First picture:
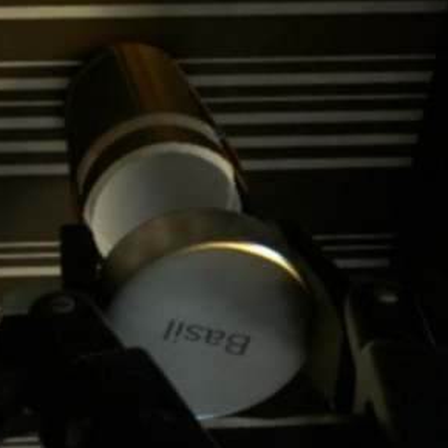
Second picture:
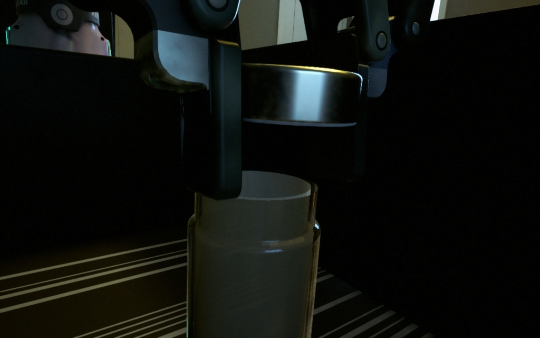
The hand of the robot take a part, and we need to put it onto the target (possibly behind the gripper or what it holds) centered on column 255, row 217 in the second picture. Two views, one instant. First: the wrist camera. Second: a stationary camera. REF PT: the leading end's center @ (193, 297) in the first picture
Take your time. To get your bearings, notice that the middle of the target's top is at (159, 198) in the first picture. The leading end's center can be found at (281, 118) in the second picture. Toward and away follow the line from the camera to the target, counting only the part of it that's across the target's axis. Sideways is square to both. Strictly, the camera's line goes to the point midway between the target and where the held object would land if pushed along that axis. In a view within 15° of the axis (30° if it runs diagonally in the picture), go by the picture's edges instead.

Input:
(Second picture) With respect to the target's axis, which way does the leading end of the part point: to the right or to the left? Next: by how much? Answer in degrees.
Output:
left, 0.5 deg
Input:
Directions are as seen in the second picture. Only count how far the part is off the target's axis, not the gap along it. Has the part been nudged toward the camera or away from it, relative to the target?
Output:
Toward it
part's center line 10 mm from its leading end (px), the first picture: (203, 326)
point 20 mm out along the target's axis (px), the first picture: (172, 237)
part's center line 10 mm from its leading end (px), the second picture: (284, 84)
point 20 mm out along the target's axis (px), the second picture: (258, 158)
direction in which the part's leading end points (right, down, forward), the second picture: [-0.07, 0.97, 0.22]
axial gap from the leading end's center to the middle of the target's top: 33.4 mm
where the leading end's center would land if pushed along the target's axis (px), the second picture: (274, 223)
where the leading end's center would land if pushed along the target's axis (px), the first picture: (168, 224)
